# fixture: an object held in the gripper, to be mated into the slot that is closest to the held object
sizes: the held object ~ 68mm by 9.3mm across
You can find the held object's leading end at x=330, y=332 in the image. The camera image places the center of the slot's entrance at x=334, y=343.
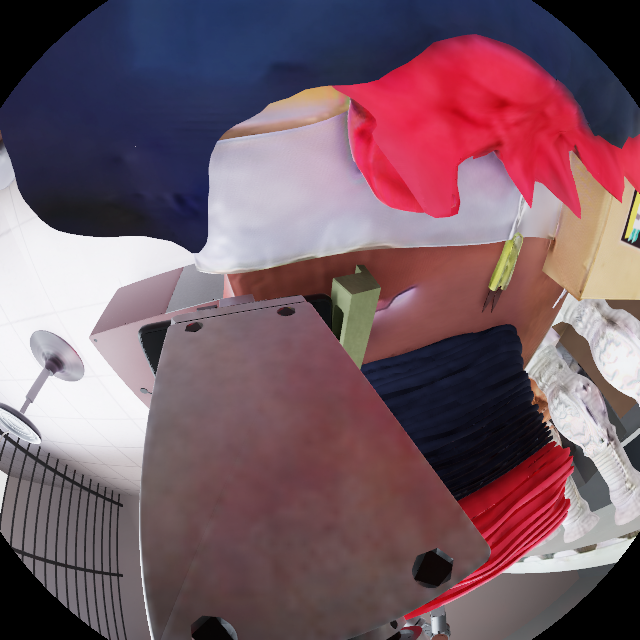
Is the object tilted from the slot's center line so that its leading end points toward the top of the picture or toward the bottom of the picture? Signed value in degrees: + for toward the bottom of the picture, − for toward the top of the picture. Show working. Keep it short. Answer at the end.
Leading end at x=330, y=332
50 mm back along its center line: x=267, y=345
If it were straight, that would be at x=270, y=351
The difference has a component of 7.1 px toward the top of the picture
At about 1.38 px/mm, that's 7.1 / 1.38 = 5.1 mm
Its back end leans asin(5.1 / 50) = 6° that way, so its leading end points toward the bottom of the picture
Answer: 6
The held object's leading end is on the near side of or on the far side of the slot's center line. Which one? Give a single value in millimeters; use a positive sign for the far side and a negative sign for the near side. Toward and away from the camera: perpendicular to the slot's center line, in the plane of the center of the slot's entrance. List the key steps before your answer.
Leading end at x=330, y=332, slot at x=334, y=343
Gap along the axis ≈ 3.6 mm
Pushed straight in, it lands at x=334, y=331
Its miss has a component of 4.0 px to the near side
Scale that way ≈ 0.56 px/mm
Offset = 4.0 / 0.56 = 7.1 mm
Answer: -7.1
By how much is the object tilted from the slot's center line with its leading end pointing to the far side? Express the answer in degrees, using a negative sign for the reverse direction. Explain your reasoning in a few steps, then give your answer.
If it were straight, the object would be seen about 64° from end-on
It's seen about 70° from end-on
Its back end leans 70 - 64 = 6° to the far side, so its leading end points to the near side
Answer: -6
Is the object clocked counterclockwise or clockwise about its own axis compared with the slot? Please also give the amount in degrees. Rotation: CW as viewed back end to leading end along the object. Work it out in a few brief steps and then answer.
Across its leading end, its midline runs from x=329, y=362 to x=331, y=297
Matched to the slot, that would run from x=327, y=358 to x=334, y=300
So it's rolled about 9° counterclockwise
Answer: 9° counterclockwise
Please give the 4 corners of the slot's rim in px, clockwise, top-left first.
x=335, y=302, x=344, y=312, x=333, y=376, x=326, y=366
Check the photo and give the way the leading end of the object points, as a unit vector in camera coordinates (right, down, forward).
[0.93, -0.18, 0.31]
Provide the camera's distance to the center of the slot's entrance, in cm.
21.4 cm
